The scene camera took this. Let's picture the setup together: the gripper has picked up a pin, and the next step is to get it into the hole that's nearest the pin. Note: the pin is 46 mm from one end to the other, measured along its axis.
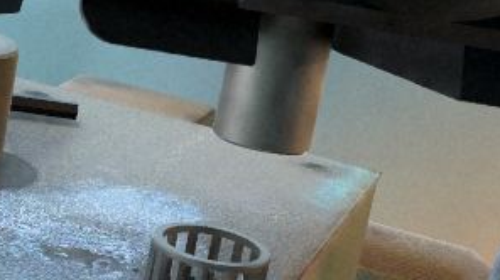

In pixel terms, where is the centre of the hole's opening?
(211, 243)
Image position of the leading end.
(260, 141)
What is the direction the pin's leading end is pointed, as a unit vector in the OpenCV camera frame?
[-0.18, 0.97, 0.17]
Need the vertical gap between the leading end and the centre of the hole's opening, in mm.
23.1 mm
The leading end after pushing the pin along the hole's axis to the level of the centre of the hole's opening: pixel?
(238, 248)
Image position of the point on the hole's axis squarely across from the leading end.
(233, 136)
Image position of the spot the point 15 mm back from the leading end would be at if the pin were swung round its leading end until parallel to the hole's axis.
(275, 70)
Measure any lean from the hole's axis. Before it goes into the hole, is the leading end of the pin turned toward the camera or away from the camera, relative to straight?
toward
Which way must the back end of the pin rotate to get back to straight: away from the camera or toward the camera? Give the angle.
Toward the camera, 3°
